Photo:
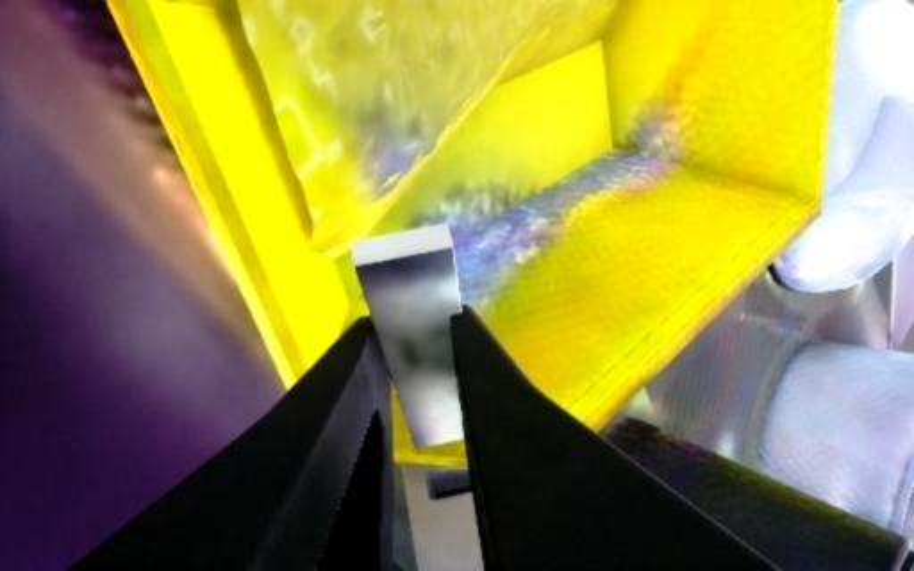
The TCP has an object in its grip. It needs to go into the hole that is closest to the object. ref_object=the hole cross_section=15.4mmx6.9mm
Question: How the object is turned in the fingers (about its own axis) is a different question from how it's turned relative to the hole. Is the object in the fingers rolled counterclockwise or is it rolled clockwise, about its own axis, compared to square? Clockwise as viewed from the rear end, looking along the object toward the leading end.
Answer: Counterclockwise

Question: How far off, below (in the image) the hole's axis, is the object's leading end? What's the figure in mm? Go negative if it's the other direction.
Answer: -3.8

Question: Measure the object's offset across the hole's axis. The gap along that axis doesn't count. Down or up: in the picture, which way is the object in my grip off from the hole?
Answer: up

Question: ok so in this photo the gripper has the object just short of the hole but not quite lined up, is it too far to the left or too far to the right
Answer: too far to the left

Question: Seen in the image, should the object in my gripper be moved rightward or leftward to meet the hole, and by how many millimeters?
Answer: Rightward, 1.7 mm

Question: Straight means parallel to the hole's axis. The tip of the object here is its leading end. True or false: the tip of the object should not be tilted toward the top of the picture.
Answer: False

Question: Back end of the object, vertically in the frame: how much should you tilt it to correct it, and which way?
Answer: 11°, down

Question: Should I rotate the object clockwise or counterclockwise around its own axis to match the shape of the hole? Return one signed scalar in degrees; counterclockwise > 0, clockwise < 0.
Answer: 0

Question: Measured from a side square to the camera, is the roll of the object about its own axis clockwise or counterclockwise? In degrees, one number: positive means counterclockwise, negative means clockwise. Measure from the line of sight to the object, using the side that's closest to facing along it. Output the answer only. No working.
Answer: -1

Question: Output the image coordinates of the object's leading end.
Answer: [443, 432]

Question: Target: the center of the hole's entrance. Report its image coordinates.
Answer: [458, 479]

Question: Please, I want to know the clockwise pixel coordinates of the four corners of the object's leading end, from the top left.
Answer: [410, 428], [473, 415], [477, 435], [413, 449]

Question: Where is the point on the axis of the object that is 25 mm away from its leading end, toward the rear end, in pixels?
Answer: [429, 366]

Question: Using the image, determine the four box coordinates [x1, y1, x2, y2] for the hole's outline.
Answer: [424, 458, 492, 501]

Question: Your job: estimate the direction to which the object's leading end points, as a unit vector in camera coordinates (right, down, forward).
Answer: [0.08, 0.64, 0.77]

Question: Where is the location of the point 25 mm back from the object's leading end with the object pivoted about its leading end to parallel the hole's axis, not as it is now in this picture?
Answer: [434, 393]

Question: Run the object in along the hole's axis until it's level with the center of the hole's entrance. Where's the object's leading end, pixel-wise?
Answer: [451, 463]

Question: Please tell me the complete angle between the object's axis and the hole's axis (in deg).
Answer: 12
